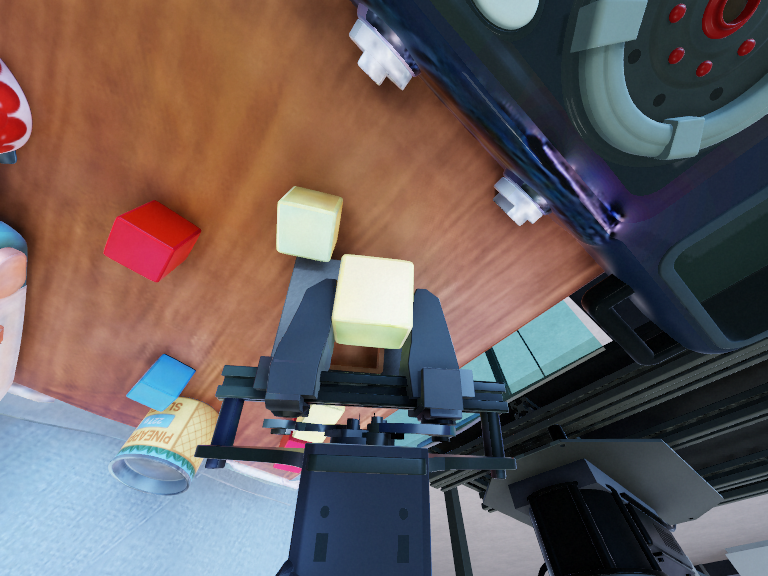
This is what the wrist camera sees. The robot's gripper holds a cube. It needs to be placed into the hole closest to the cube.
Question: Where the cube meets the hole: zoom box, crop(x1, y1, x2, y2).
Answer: crop(270, 260, 470, 460)
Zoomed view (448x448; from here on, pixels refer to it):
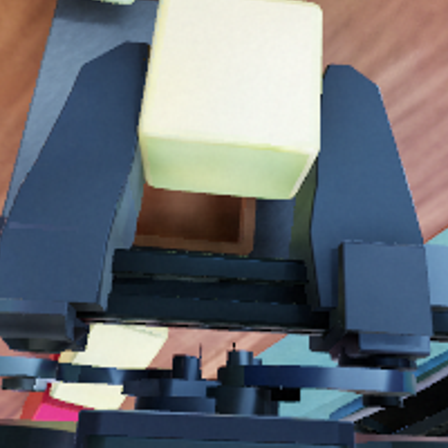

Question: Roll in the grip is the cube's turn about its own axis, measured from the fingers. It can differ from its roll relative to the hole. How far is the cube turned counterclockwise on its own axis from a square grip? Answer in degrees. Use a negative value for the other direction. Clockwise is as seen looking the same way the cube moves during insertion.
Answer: -2

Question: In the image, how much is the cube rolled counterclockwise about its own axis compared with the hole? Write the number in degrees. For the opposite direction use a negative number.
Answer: 0

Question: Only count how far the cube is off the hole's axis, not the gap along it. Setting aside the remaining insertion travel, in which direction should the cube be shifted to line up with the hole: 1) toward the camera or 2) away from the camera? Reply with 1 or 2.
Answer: 1

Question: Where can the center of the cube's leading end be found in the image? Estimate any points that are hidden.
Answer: (226, 127)

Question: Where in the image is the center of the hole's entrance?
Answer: (176, 166)

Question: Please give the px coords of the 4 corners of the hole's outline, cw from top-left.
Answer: (116, 96), (252, 109), (242, 243), (91, 230)

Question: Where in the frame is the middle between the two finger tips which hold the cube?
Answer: (232, 61)

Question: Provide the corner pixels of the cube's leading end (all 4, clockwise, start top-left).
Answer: (165, 59), (298, 72), (293, 202), (145, 189)

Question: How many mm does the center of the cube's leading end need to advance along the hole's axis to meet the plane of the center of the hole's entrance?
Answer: 18 mm

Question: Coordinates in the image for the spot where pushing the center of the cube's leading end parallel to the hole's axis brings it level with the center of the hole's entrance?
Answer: (222, 157)
